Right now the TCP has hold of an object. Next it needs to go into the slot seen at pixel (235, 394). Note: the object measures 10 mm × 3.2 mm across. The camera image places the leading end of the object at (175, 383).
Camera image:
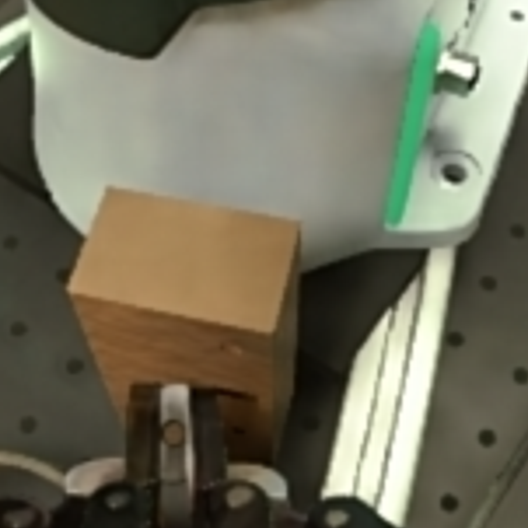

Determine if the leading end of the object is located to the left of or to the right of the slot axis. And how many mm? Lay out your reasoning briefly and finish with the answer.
Leading end at (175, 383), slot at (235, 394)
Gap along the axis ≈ 7.2 mm
Pushed straight in, it lands at (183, 357)
Its miss has a component of 59.3 px to the left
Scale that way ≈ 4.04 px/mm
Offset = 59.3 / 4.04 = 14.7 mm
Answer: 14.7 mm left
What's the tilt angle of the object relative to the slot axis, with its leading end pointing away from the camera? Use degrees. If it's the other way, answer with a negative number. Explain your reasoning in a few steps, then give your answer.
If it were straight, the object would be seen about 69° from end-on
It's seen about 84° from end-on
Its rear end leans 84 - 69 = 15° further from the camera, so its leading end points nearer to the camera
Answer: -15
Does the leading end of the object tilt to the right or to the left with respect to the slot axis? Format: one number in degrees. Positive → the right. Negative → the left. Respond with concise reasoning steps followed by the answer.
Leading end at (175, 383)
20 mm back along its center line: (172, 468)
If it were straight, that would be at (152, 461)
The difference has a component of 20.5 px to the right
At about 4.3 px/mm, that's 20.5 / 4.3 = 4.8 mm
Its rear end leans asin(4.8 / 20) = 14° that way, so its leading end points to the left
Answer: -14
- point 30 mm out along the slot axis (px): (205, 504)
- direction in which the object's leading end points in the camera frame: [0.03, -0.98, 0.22]
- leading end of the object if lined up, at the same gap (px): (228, 419)
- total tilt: 21°
